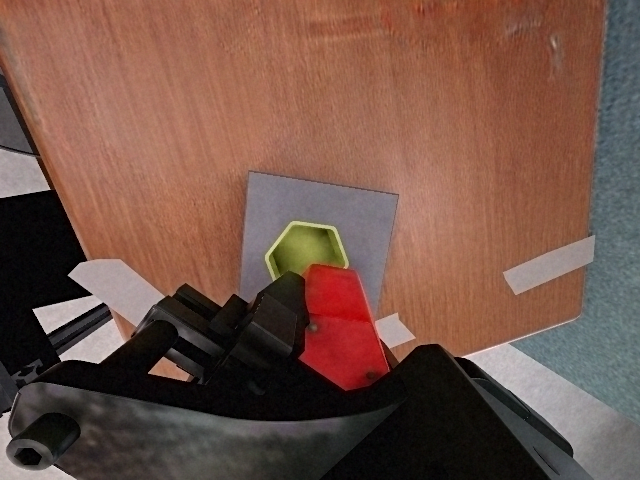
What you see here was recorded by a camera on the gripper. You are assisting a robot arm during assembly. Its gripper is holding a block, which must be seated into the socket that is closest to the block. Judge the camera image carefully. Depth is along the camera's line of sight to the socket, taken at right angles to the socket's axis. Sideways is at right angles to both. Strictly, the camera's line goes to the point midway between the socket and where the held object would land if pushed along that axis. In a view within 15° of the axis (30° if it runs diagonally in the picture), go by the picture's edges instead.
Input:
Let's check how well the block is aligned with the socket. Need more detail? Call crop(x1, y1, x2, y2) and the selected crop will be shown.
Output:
crop(170, 170, 400, 400)
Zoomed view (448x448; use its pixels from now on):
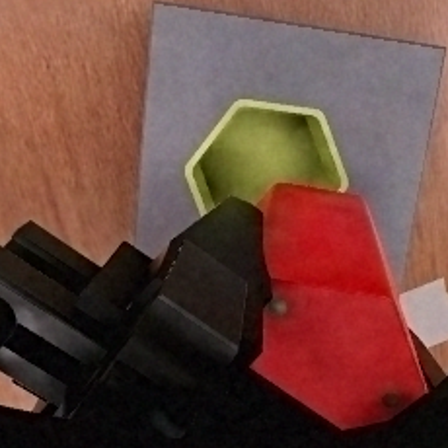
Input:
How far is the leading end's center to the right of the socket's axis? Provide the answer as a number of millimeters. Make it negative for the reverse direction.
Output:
+1
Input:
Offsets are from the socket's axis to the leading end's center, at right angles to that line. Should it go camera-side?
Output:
Yes.
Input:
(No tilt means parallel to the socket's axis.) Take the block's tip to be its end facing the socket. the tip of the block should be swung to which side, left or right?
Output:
left
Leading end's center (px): (304, 254)
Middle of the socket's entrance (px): (267, 178)
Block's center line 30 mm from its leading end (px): (302, 340)
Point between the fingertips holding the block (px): (296, 294)
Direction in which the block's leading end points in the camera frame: [0.04, -0.28, 0.96]
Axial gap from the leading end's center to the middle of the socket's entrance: 17 mm
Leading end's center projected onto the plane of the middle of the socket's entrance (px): (292, 229)
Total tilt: 14 deg
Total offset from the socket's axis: 18 mm
